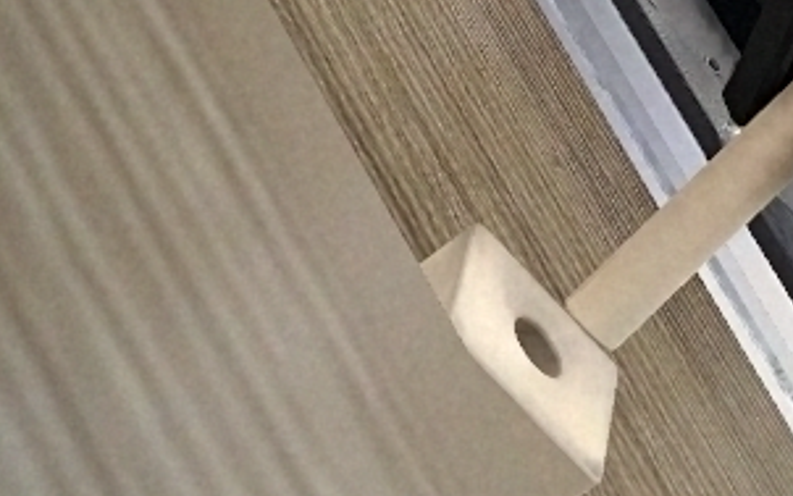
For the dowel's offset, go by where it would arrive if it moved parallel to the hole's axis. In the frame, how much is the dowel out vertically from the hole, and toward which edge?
2 mm, toward the bottom edge
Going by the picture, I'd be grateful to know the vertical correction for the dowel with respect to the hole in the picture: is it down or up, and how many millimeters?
Up, 2 mm
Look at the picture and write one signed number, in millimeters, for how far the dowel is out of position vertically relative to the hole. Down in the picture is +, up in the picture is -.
+2 mm
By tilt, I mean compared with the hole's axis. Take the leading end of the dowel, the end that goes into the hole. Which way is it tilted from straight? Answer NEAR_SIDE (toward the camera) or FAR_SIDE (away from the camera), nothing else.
NEAR_SIDE
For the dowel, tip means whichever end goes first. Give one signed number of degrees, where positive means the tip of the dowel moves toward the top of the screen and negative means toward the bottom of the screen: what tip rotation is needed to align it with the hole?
8
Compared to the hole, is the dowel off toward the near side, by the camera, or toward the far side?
Toward the near side, 2 mm.
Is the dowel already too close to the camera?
Yes
